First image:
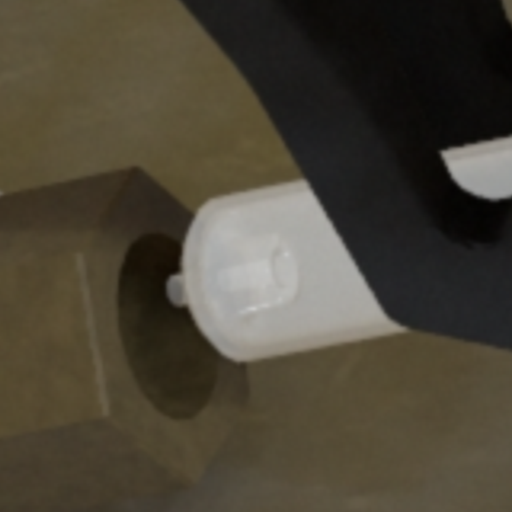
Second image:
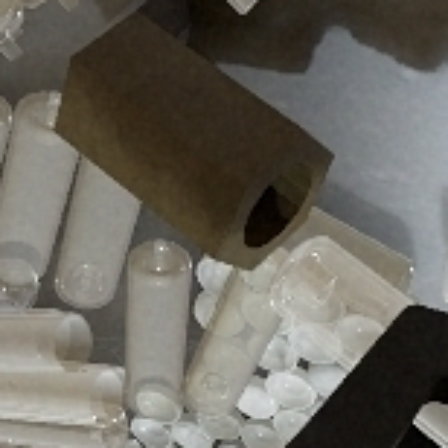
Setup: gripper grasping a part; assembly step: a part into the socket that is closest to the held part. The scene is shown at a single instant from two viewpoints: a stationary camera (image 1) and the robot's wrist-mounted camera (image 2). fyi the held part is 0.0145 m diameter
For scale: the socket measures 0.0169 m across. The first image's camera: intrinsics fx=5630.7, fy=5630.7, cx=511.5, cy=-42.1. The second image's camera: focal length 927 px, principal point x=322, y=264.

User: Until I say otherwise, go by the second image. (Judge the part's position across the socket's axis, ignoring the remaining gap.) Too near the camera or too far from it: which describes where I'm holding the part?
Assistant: Too near the camera.
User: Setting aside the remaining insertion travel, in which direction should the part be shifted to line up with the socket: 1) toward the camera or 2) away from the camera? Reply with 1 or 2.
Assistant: 2
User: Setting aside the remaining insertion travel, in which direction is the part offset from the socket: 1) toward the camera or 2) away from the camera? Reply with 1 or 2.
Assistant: 1
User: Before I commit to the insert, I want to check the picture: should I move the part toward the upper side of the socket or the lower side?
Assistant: Move it toward the upper side in the picture.
